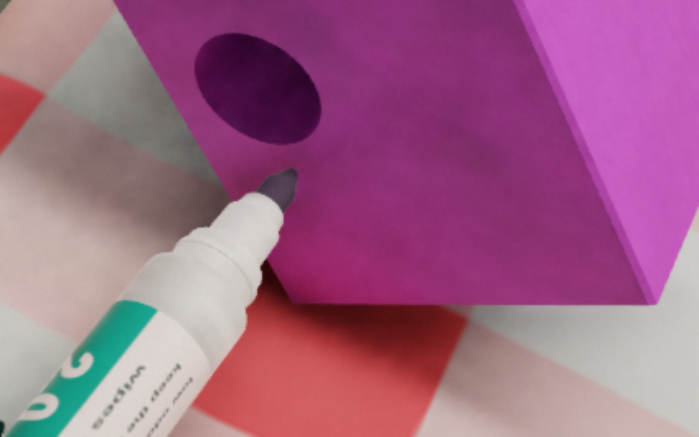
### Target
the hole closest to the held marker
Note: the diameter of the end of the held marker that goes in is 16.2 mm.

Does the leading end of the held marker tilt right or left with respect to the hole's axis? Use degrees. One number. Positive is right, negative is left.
3
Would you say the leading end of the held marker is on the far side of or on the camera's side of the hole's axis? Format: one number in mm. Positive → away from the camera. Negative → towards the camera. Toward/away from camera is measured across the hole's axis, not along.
6.5
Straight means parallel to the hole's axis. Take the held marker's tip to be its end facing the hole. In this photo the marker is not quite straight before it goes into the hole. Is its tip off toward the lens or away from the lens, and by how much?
Toward the lens, 3°
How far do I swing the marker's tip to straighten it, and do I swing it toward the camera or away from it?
3°, away from the camera
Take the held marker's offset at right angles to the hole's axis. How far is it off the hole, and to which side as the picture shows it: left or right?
11.1 mm to the right
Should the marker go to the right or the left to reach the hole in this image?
The left
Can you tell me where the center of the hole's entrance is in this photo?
(256, 90)
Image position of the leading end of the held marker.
(293, 170)
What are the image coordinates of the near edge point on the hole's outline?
(282, 49)
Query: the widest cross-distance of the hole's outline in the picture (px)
141 px
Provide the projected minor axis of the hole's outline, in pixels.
92 px
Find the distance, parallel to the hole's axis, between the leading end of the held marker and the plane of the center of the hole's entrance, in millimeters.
3.1 mm
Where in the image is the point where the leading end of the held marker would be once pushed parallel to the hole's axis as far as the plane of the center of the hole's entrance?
(303, 157)
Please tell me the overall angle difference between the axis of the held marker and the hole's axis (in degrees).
5 degrees
